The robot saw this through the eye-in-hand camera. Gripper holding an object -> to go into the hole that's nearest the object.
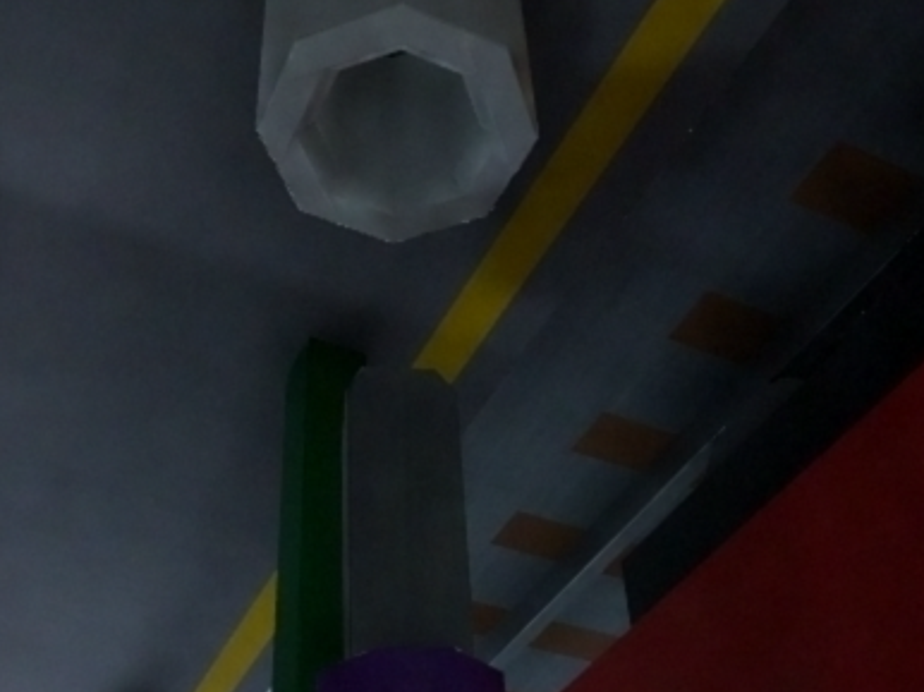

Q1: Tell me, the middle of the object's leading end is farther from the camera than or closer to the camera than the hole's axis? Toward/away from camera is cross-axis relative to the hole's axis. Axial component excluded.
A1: Farther

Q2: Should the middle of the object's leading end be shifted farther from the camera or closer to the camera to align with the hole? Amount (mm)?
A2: 4.9 mm closer

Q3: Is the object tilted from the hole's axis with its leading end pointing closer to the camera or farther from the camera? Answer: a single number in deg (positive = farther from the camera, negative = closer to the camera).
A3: -7

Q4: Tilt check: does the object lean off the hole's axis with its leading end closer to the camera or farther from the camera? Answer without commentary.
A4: Closer
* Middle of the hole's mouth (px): (398,135)
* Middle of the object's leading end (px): (396,388)
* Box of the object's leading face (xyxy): [349, 359, 446, 415]
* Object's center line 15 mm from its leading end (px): (403,563)
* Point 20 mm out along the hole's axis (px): (402,300)
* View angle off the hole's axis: 36°
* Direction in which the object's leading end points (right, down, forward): [-0.04, -0.86, 0.51]
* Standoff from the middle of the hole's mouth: 24.4 mm
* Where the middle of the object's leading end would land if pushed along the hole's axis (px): (391,182)
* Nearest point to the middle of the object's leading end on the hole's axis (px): (404,342)
